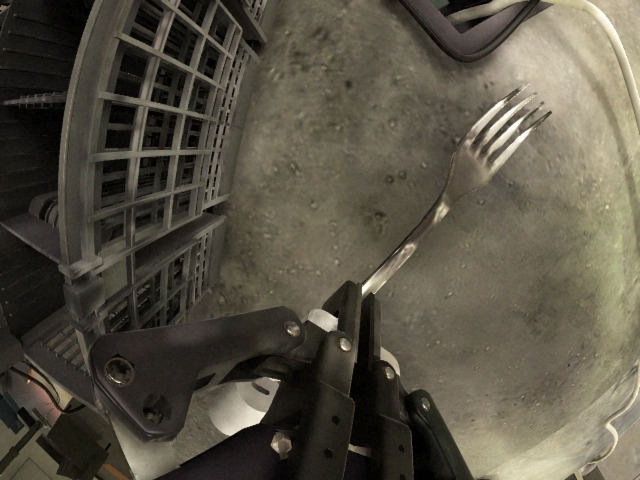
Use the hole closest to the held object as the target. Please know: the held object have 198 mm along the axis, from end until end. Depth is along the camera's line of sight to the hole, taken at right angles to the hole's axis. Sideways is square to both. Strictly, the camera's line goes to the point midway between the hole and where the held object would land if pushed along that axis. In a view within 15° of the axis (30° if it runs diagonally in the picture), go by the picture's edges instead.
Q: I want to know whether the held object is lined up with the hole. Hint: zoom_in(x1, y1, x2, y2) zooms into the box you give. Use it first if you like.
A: zoom_in(210, 350, 310, 450)
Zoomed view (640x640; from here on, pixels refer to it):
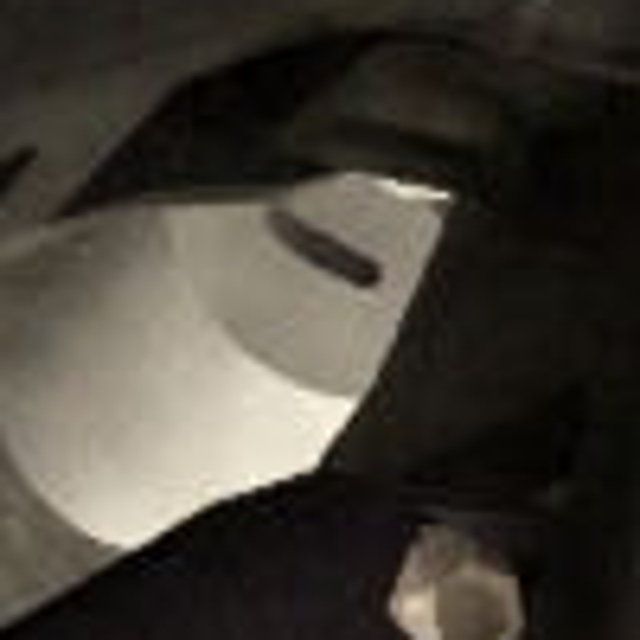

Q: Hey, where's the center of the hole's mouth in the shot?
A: [321, 250]

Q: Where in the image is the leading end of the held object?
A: [391, 185]

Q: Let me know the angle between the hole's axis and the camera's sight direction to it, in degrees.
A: 43.2°

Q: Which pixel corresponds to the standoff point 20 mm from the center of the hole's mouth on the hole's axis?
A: [425, 153]

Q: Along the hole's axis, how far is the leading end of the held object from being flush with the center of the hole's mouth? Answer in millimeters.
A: 17.2 mm

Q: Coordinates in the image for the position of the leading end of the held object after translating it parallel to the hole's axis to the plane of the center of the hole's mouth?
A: [302, 267]

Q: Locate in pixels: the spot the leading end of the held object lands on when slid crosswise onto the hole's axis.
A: [410, 168]

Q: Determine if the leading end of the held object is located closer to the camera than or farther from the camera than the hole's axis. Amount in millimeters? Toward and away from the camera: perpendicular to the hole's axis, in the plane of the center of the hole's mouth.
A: Closer, 3.6 mm

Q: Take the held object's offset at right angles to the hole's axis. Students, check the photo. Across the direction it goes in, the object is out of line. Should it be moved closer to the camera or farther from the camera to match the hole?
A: Farther

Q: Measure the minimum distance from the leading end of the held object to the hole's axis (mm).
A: 3.6 mm
